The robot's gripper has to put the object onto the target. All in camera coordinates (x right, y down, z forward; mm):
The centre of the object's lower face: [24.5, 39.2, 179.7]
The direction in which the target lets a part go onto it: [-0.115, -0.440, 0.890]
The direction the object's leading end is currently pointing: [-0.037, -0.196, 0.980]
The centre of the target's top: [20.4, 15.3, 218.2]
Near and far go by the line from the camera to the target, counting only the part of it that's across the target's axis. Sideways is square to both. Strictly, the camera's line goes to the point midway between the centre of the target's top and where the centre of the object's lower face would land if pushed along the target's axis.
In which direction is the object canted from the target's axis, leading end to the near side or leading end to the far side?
Far side

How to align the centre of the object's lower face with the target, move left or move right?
Right

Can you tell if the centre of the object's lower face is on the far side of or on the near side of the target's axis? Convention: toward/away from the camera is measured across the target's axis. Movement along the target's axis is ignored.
Far side
